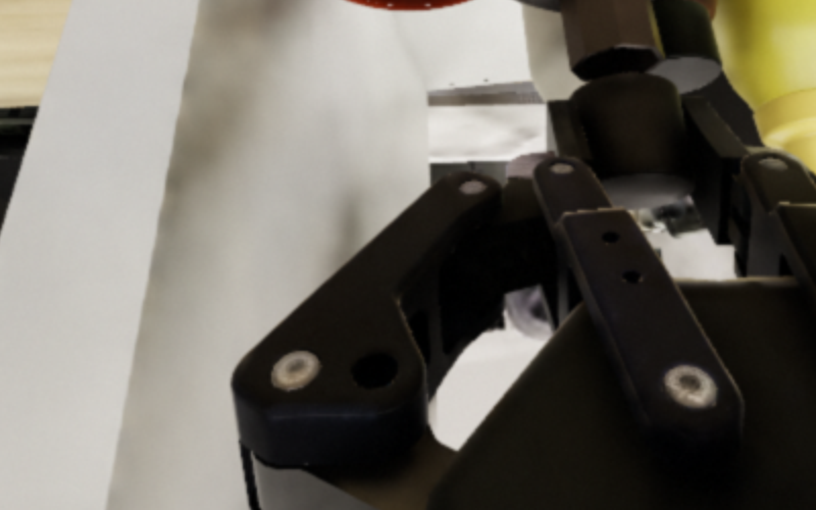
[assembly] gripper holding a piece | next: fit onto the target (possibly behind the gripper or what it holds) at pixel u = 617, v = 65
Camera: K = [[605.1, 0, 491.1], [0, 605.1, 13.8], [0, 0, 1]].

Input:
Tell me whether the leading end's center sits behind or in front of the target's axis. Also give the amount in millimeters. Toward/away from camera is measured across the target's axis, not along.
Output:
behind, 9.6 mm

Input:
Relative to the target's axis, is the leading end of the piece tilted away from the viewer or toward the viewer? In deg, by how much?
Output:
away, 7°

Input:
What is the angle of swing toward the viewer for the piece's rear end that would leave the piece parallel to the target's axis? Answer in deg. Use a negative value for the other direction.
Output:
-7

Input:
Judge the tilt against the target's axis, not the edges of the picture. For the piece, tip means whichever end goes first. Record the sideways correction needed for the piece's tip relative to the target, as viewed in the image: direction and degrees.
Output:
Left, 3°

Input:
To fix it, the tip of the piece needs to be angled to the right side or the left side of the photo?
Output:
It needs to be angled to the left side.

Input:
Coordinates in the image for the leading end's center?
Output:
[622, 99]

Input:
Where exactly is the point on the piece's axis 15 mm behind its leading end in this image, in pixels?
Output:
[629, 150]

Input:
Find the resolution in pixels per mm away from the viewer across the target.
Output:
1.5

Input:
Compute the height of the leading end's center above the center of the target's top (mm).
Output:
6.1 mm

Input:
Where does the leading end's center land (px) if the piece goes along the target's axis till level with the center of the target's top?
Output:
[618, 78]

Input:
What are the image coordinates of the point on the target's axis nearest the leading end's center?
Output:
[621, 86]

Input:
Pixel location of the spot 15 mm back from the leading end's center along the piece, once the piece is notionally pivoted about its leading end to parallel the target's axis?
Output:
[632, 152]
